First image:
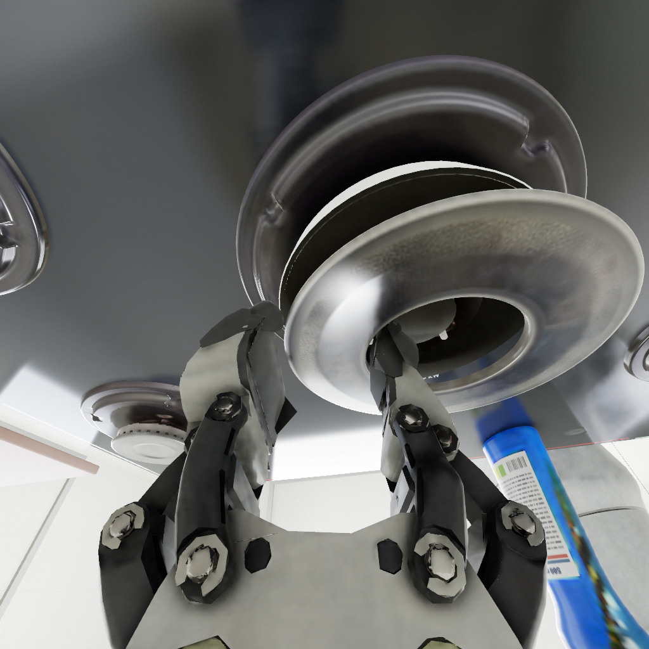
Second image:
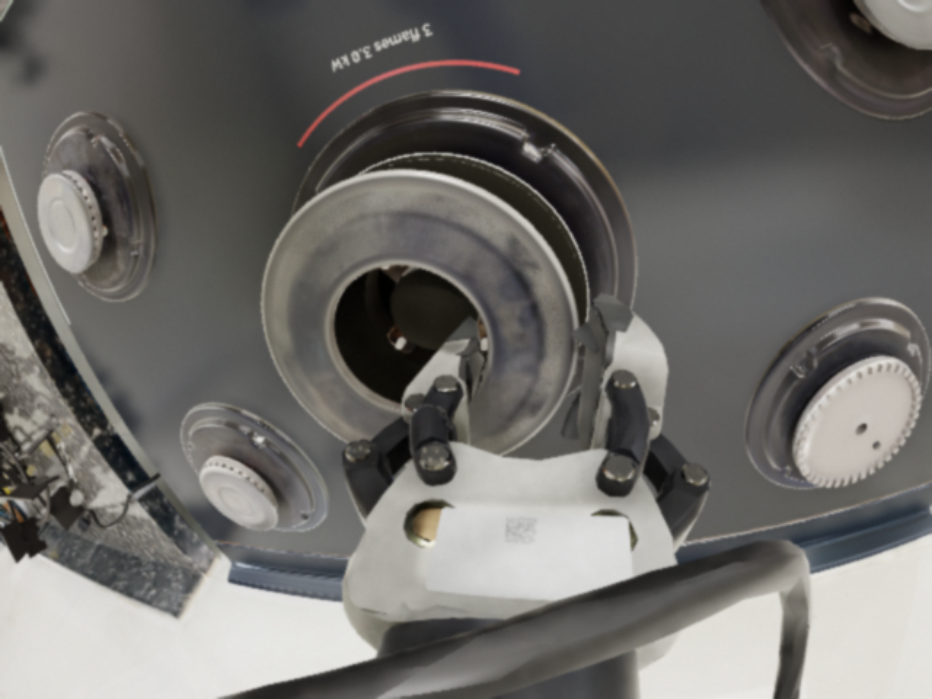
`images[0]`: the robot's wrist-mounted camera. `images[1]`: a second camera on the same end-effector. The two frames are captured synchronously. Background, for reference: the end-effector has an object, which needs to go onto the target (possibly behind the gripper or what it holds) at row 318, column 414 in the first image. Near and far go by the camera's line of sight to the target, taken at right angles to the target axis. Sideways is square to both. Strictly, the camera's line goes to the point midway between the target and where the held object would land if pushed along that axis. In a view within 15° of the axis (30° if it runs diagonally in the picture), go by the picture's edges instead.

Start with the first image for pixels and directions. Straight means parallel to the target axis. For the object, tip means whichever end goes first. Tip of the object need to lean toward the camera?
No

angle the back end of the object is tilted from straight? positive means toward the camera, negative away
-2°

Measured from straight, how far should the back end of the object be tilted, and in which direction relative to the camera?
2°, toward the camera

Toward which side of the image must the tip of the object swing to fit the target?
Left

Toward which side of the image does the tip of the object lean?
Right

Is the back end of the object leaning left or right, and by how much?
Left, 2°

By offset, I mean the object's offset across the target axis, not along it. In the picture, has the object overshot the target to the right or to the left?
It has overshot to the right.
